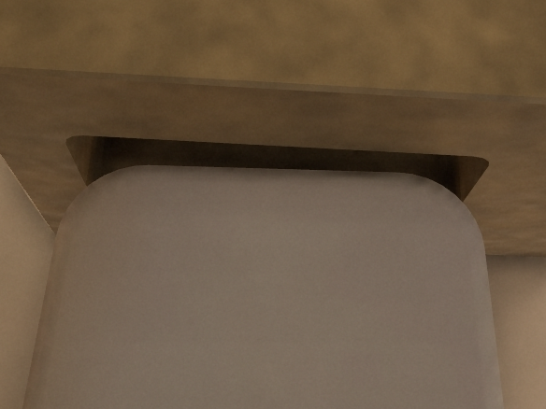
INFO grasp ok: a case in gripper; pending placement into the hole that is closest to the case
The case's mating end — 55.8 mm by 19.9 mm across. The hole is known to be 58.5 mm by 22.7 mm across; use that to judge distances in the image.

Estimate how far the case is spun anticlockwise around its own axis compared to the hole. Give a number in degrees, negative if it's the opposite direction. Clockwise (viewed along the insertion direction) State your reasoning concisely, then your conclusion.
Across its leading end, its midline runs from [117, 189] to [429, 199]
Matched to the hole, that would run from [116, 187] to [428, 201]
So it's rolled about 2° anticlockwise
Answer: 2

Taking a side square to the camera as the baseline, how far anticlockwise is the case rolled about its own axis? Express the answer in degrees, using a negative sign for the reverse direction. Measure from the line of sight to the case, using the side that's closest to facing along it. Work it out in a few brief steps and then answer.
Across its leading end, its midline runs from [117, 189] to [429, 199]
Square to the camera, that would run from [117, 189] to [429, 199]
So it's rolled about 0°
Answer: 0

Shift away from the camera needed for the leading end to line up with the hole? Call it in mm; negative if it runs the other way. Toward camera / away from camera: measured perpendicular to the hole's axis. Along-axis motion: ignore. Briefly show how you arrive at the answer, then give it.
Leading end at [274, 194], hole at [277, 175]
Gap along the axis ≈ 3.1 mm
Pushed straight in, it lands at [275, 174]
Its miss has a component of 1.4 px nearer to the camera
Scale that way ≈ 2.42 px/mm
Offset = 1.4 / 2.42 = 0.6 mm
Answer: 0.6

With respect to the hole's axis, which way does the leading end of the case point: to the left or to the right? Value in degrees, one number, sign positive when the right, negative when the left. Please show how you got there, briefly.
Leading end at [274, 194]
20 mm back along its center line: [268, 333]
If it were straight, that would be at [266, 337]
The difference has a component of 1.7 px to the right
At about 7.59 px/mm, that's 1.7 / 7.59 = 0.2 mm
Its tail end leans asin(0.2 / 20) = 1° that way, so its leading end points to the left
Answer: -1

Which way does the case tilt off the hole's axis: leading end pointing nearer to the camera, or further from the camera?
further
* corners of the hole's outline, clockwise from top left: [61, 134], [494, 157], [457, 210], [88, 191]
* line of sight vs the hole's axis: 69°
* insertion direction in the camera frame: [0.03, -0.88, 0.48]
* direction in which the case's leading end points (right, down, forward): [0.02, -0.82, 0.58]
